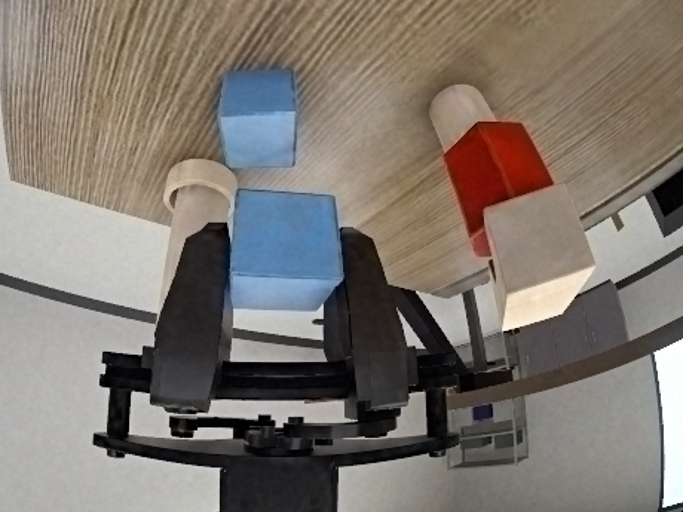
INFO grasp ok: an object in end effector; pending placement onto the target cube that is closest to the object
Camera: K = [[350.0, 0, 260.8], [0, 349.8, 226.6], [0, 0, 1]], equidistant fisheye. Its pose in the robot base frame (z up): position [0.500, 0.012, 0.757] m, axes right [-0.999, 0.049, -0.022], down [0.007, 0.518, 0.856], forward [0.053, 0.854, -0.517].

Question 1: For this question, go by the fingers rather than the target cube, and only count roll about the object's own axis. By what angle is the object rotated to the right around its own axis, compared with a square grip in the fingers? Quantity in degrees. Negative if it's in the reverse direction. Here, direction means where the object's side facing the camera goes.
6.7
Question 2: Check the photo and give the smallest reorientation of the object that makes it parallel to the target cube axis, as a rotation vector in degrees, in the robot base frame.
[1, 0, 0]
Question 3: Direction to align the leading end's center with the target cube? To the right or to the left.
Left
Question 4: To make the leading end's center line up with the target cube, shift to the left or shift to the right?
Left
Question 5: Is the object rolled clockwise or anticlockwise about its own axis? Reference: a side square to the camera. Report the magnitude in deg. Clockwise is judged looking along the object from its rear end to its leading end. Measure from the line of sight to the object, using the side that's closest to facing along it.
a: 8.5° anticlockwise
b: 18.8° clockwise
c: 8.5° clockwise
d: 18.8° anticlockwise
c
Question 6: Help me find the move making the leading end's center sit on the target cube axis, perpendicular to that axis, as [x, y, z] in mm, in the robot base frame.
[7.4, 0.2, 0.0]
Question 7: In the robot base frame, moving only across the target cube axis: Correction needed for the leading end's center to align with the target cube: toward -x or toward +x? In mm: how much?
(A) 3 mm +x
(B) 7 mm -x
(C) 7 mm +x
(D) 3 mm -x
C
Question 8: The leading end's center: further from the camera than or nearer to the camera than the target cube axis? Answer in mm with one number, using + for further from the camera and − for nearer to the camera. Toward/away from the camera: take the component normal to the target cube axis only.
-1
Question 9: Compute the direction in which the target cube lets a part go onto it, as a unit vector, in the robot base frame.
[0.00, 0.00, -1.00]
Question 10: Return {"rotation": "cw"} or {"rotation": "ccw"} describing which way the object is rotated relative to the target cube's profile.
{"rotation": "cw"}
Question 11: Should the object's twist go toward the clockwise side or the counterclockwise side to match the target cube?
counterclockwise
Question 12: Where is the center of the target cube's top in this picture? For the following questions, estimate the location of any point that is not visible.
(259, 143)
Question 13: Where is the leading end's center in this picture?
(279, 217)
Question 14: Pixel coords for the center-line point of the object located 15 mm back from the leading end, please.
(279, 259)
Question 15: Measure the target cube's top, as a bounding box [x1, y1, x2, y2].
[216, 112, 298, 169]
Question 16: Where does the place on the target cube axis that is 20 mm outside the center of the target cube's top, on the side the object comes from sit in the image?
(258, 183)
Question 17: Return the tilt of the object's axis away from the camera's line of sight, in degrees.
58.0°
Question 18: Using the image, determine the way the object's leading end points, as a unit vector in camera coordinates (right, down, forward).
[0.02, -0.86, 0.51]
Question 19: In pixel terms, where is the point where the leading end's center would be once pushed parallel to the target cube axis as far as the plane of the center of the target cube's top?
(278, 142)
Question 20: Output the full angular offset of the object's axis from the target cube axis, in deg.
0.7°
